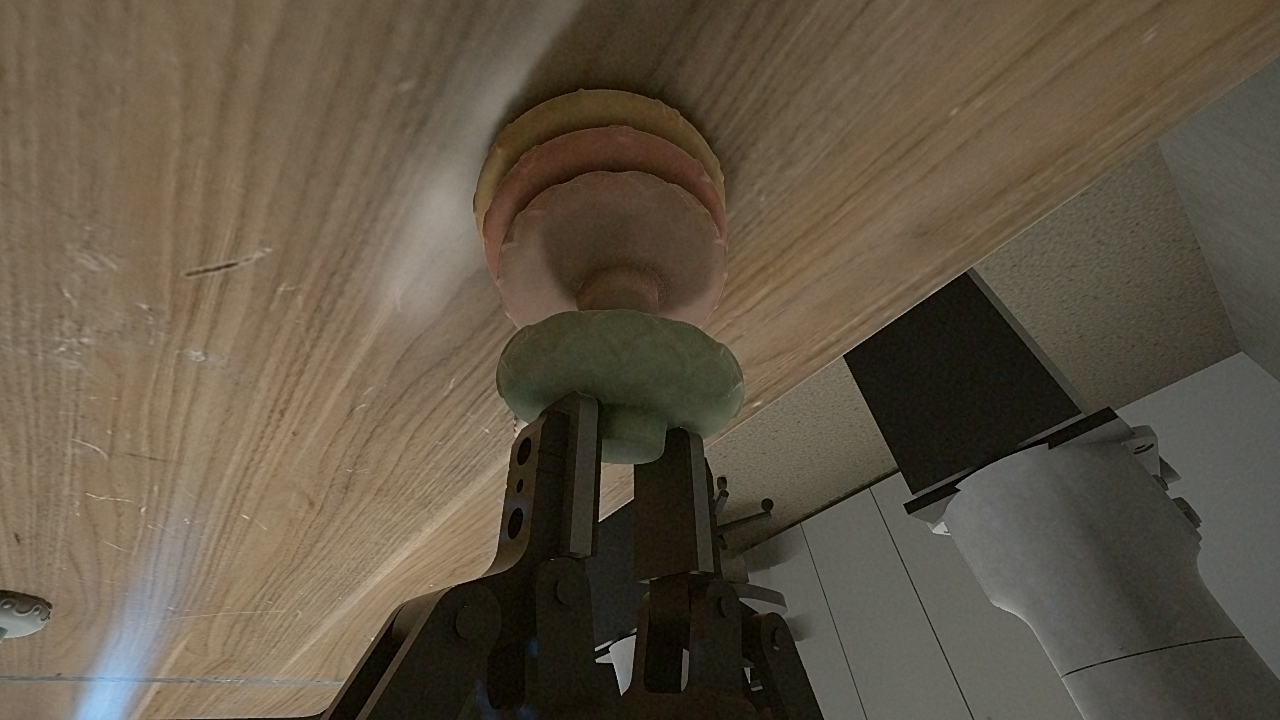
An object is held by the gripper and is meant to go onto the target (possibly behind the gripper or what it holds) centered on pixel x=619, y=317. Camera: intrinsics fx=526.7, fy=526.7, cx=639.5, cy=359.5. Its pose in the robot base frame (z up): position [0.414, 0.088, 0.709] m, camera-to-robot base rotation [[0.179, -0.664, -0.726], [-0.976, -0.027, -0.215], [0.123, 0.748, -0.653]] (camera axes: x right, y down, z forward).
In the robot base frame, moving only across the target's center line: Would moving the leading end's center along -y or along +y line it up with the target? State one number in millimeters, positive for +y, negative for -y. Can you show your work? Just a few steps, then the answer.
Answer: Move right ≈ 0.7 mm, along [0.25, -0.97, 0.00]
Move to the far side ≈ 3.4 mm, along [-0.97, -0.25, 0.00]
y: 0.7 × -0.97 + 3.4 × -0.25 = -1.5 mm
Answer: -1.5
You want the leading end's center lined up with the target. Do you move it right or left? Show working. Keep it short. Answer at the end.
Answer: Leading end at (623, 362), target at (619, 317)
Gap along the axis ≈ 21.6 mm
Pushed straight on, it lands at (616, 310)
Its miss has a component of 2.1 px left
Scale that way ≈ 3.19 px/mm
Offset = 2.1 / 3.19 = 0.7 mm
Answer: Right
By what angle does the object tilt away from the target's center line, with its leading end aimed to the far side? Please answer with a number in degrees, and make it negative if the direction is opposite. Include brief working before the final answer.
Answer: If it were straight, the object would be seen about 49° from end-on
It's seen about 64° from end-on
Its tail end leans 64 - 49 = 15° to the far side, so its leading end points to the near side
Answer: -15
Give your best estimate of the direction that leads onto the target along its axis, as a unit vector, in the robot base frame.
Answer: [0.00, 0.00, -1.00]
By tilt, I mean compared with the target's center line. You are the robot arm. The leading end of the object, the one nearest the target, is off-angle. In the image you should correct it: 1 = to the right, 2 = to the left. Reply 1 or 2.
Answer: 2
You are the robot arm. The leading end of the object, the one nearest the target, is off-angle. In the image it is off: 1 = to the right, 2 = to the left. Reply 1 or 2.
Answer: 1
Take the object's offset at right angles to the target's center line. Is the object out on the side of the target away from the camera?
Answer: No
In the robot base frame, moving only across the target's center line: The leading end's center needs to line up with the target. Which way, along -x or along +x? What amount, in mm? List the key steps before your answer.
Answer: Move right ≈ 0.7 mm, along [0.25, -0.97, 0.00]
Move to the far side ≈ 3.4 mm, along [-0.97, -0.25, 0.00]
x: 0.7 × 0.25 + 3.4 × -0.97 = -3.1 mm
Answer: 3.1 mm -x
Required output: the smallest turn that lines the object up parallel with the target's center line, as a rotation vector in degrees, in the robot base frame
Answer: [8, 17, 0]
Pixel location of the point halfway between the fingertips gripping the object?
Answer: (619, 447)
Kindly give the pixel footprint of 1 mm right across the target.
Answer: 3.2
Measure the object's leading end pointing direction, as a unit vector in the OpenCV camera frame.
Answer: [0.07, -0.90, 0.44]
